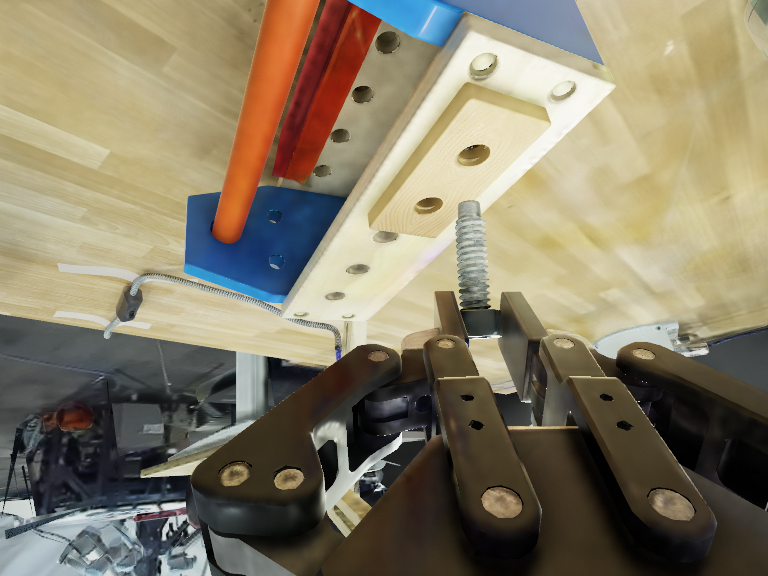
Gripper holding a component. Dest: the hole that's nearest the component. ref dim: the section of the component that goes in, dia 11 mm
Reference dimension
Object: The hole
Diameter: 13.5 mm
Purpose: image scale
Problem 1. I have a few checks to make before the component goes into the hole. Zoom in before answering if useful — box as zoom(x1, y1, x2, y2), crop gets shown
zoom(350, 120, 570, 340)
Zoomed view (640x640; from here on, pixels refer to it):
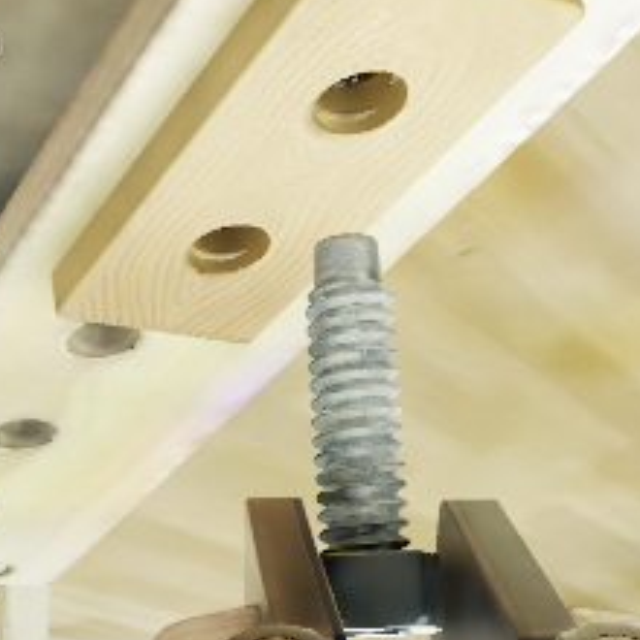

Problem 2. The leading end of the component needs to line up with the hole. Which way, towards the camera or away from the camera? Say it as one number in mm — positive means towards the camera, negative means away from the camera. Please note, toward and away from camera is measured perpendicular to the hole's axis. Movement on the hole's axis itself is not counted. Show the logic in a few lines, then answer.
Leading end at [345, 242], hole at [360, 105]
Gap along the axis ≈ 25.3 mm
Pushed straight in, it lands at [307, 90]
Its miss has a component of 29.9 px towards the camera
Scale that way ≈ 4.5 px/mm
Offset = 29.9 / 4.5 = 6.6 mm
Answer: -6.6

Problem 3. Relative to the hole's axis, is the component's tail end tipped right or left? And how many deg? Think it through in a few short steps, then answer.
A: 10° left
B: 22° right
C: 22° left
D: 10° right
Leading end at [345, 242]
50 mm back along its center line: [369, 626]
If it were straight, that would be at [434, 600]
The difference has a component of 73.0 px left
At about 8.49 px/mm, that's 73.0 / 8.49 = 8.6 mm
Its tail end leans asin(8.6 / 50) = 10° that way, so its leading end points right
Answer: A

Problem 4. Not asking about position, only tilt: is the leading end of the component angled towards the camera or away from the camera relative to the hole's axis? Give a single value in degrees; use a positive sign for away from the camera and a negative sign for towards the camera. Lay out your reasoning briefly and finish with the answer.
If it were straight, the component would be seen about 58° from end-on
It's seen about 71° from end-on
Its tail end leans 71 - 58 = 13° away from the camera, so its leading end points towards the camera
Answer: -13

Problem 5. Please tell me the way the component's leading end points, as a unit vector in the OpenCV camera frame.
[-0.03, -0.98, 0.17]
